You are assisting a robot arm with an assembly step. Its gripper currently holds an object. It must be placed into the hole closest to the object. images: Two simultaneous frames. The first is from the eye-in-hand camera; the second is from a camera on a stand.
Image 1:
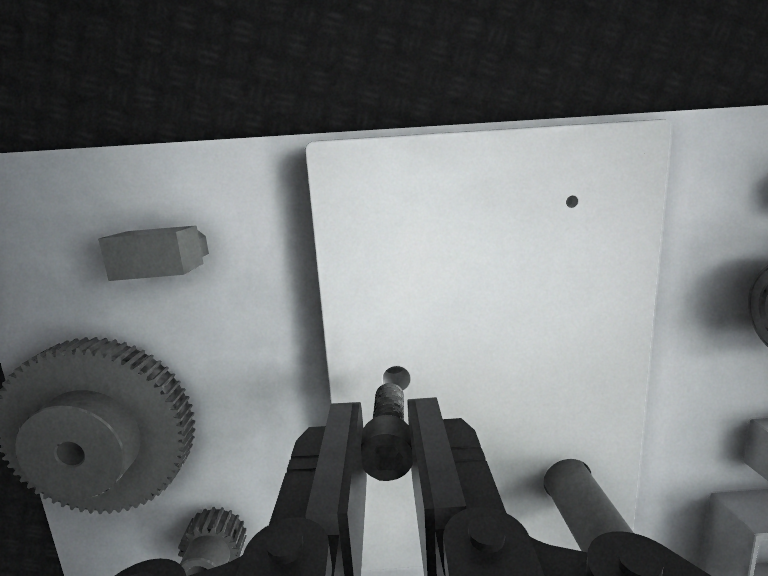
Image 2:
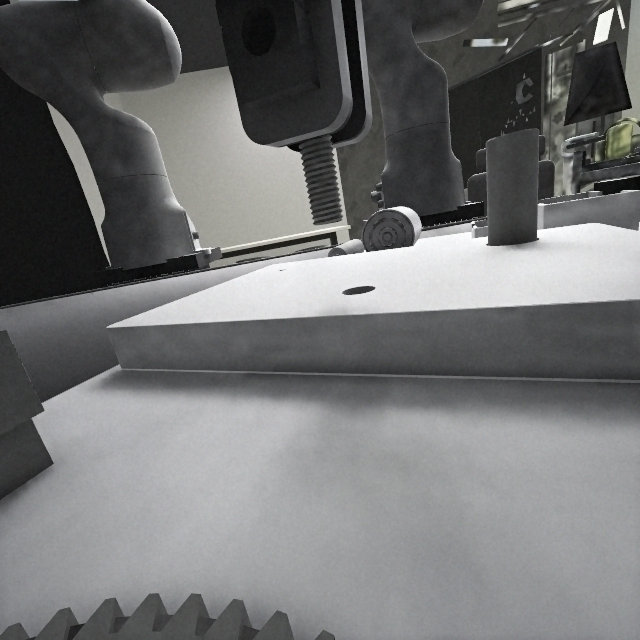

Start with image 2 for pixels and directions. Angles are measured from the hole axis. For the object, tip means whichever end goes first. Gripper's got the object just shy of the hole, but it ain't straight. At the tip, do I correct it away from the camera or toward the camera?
Toward

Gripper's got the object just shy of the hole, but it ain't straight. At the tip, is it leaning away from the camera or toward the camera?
Away

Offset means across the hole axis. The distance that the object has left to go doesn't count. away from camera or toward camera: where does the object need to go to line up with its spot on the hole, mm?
away from camera, 1 mm

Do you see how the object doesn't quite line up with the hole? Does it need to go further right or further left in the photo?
It needs to go further right.

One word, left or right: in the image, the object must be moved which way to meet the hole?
right
